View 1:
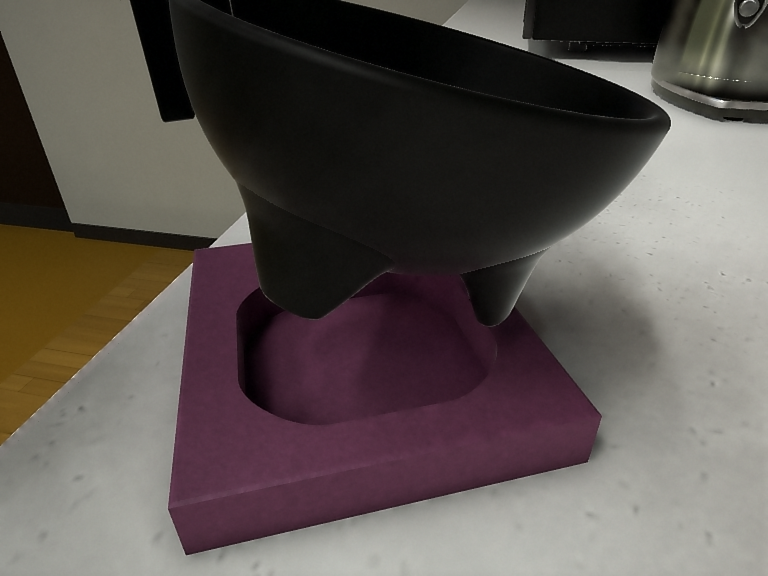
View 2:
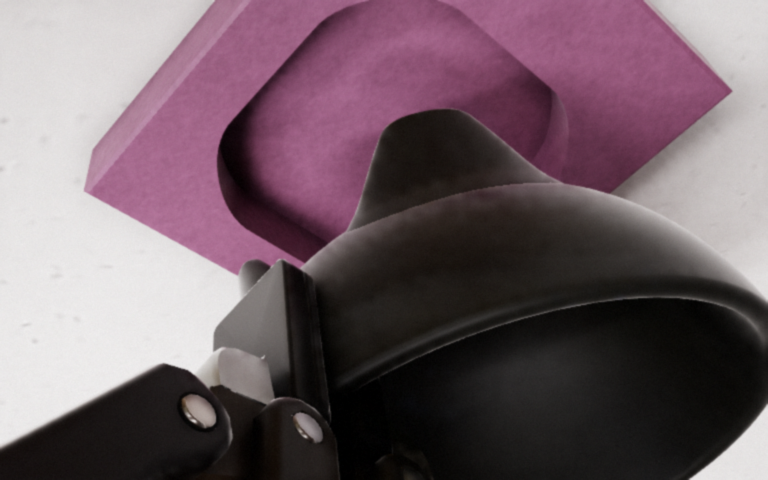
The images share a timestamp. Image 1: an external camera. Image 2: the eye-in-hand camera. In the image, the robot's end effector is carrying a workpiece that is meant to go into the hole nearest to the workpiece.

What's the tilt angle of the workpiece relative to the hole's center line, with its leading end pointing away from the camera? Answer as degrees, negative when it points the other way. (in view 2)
-12
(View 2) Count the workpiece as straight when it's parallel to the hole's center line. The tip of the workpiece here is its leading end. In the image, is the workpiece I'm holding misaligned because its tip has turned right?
No
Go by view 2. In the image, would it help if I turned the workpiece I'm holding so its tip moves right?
Yes
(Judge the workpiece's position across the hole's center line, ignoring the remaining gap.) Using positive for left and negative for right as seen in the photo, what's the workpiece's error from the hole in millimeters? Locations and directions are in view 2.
-0.8 mm
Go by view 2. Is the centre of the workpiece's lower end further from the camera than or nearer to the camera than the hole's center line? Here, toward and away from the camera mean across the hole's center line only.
further
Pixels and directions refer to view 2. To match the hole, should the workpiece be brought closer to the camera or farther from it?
Closer
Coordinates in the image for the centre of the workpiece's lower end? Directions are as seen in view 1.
(374, 254)
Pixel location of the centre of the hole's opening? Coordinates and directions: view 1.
(360, 325)
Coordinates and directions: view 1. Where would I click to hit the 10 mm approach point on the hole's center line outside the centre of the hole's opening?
(359, 301)
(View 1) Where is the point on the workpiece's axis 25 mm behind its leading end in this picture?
(393, 180)
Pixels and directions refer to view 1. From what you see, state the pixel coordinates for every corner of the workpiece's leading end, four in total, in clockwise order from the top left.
(249, 192), (442, 214), (528, 331), (261, 321)
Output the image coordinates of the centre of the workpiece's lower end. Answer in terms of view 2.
(418, 245)
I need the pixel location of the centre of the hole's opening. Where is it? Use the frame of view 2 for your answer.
(395, 162)
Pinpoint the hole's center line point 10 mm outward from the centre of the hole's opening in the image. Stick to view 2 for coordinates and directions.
(400, 184)
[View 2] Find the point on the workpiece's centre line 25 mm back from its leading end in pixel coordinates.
(450, 326)
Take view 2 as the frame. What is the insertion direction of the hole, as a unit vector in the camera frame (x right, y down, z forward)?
[-0.12, -0.63, 0.77]
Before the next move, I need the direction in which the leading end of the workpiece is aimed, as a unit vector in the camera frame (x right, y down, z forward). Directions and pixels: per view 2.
[-0.27, -0.74, 0.61]
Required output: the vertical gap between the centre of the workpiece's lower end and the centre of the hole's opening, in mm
28.7
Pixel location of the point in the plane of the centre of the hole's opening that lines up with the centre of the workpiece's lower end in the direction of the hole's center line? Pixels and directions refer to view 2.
(402, 177)
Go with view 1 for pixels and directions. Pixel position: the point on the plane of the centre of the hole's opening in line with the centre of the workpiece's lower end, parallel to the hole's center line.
(376, 327)
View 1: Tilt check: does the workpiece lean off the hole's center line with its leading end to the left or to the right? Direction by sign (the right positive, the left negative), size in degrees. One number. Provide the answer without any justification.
-14
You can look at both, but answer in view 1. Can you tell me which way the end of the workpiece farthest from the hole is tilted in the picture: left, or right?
Right
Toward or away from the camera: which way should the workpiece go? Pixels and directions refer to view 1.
Away from the camera
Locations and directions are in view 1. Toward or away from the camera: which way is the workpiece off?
Toward the camera
